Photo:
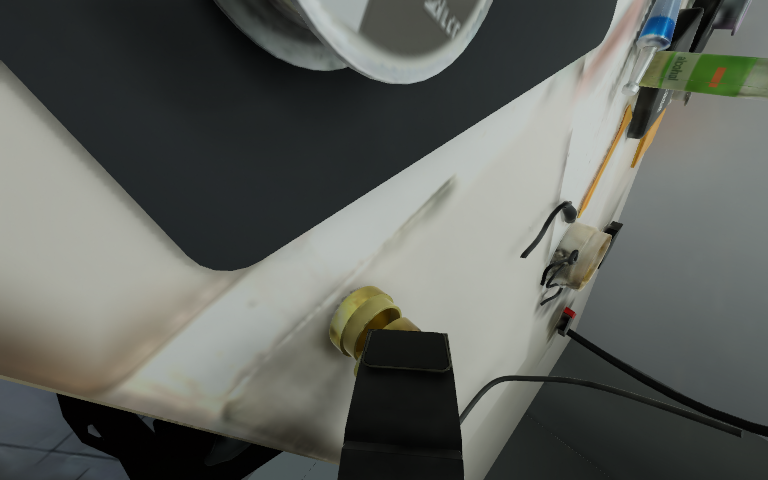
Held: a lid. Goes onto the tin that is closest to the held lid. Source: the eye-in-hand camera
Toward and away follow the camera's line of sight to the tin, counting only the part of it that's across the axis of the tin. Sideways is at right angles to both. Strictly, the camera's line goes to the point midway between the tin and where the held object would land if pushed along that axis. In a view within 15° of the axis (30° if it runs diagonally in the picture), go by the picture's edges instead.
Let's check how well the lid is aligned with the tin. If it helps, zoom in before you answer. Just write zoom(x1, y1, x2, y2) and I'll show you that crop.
zoom(310, 290, 460, 440)
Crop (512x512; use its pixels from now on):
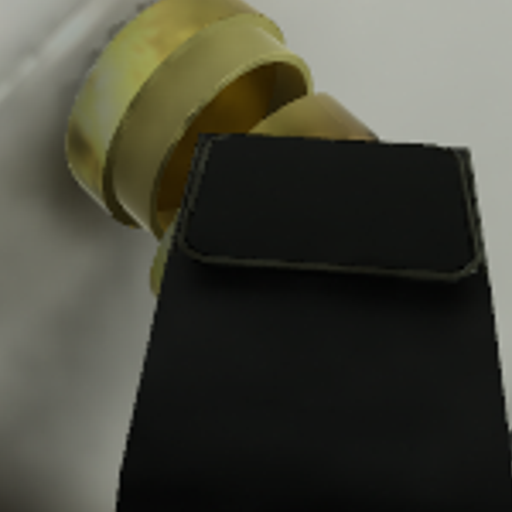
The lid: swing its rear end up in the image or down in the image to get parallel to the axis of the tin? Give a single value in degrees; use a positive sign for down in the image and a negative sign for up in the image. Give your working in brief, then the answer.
Leading end at (250, 198)
10 mm back along its center line: (312, 260)
If it were straight, that would be at (313, 252)
The difference has a component of 6.5 px down in the image
At about 9.4 px/mm, that's 6.5 / 9.4 = 0.7 mm
Its rear end leans asin(0.7 / 10) = 4° that way, so its leading end points up in the image
Answer: -4
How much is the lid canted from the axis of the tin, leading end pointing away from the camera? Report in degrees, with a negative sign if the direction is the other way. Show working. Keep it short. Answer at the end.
Leading end at (250, 198)
10 mm back along its center line: (312, 260)
If it were straight, that would be at (313, 252)
The difference has a component of 4.3 px away from the camera
At about 3.56 px/mm, that's 4.3 / 3.56 = 1.2 mm
Its rear end leans asin(1.2 / 10) = 7° that way, so its leading end points towards the camera
Answer: -7
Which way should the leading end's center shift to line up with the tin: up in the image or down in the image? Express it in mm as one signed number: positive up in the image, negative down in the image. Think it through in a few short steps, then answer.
Leading end at (250, 198), tin at (236, 151)
Gap along the axis ≈ 5.0 mm
Pushed straight on, it lands at (220, 172)
Its miss has a component of 26.1 px down in the image
Scale that way ≈ 8.71 px/mm
Offset = 26.1 / 8.71 = 3.0 mm
Answer: 3.0
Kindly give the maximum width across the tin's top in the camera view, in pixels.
232
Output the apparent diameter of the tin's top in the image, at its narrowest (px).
108
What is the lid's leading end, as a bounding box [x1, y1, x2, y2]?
[149, 92, 339, 302]
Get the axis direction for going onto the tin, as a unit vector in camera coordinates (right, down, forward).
[-0.69, -0.40, 0.60]
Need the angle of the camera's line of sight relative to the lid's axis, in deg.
71
